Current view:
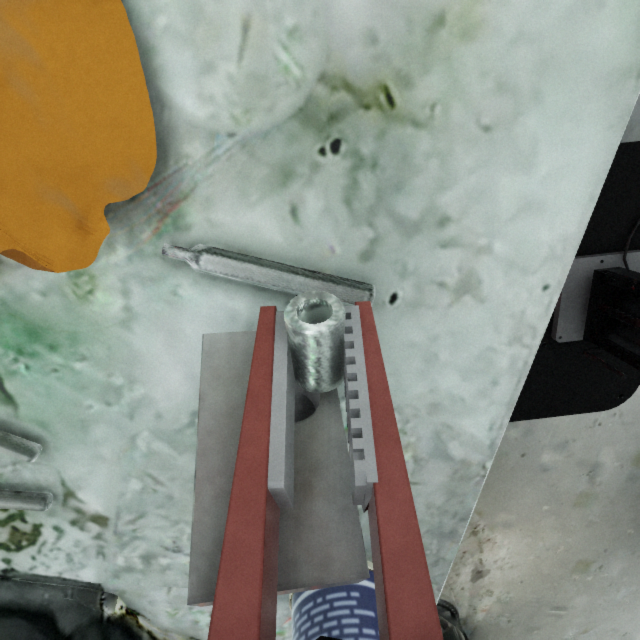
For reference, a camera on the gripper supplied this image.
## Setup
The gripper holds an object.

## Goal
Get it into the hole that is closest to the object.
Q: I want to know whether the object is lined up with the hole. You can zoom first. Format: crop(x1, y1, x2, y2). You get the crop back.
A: crop(230, 290, 430, 490)
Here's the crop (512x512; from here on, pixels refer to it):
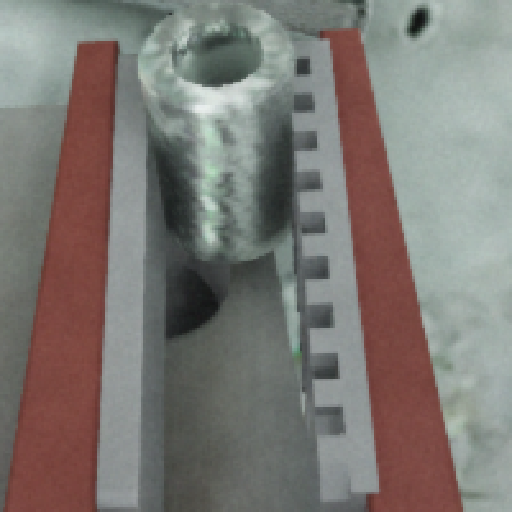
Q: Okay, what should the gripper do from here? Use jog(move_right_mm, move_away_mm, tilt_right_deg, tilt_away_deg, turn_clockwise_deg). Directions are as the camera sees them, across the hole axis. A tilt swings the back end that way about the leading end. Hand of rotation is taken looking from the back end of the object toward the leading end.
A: jog(-8.2, -1.1, 7, -4, 0)
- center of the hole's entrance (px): (150, 271)
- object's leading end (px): (229, 214)
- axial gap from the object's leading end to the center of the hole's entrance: 12.6 mm
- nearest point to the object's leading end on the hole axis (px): (150, 218)
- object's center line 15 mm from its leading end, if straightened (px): (240, 135)
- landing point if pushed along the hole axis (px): (222, 267)
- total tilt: 8°
